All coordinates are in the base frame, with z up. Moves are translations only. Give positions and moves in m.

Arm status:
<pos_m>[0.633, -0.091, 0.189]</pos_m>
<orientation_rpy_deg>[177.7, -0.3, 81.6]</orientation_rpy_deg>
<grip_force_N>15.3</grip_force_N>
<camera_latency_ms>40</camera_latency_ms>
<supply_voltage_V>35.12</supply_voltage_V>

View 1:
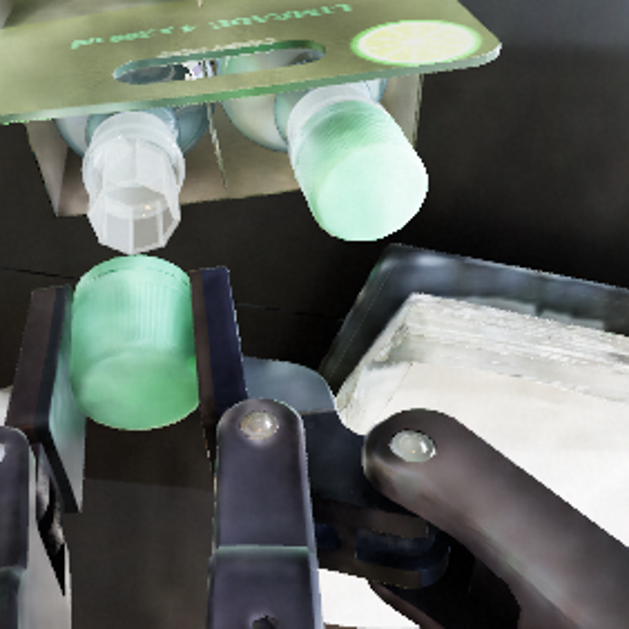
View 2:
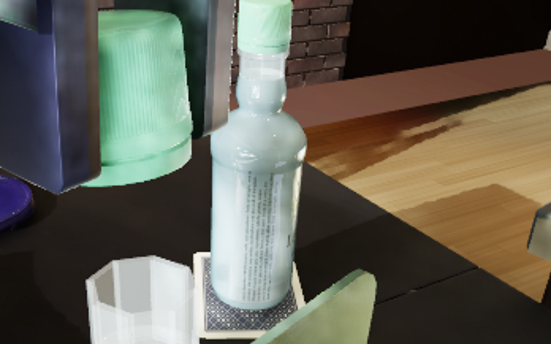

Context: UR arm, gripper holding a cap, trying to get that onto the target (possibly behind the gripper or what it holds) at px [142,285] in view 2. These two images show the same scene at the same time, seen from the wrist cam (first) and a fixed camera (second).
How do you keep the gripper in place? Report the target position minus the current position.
[0.000, 0.000, 0.000]

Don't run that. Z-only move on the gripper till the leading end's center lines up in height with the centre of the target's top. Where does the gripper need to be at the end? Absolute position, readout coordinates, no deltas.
[0.633, -0.091, 0.167]
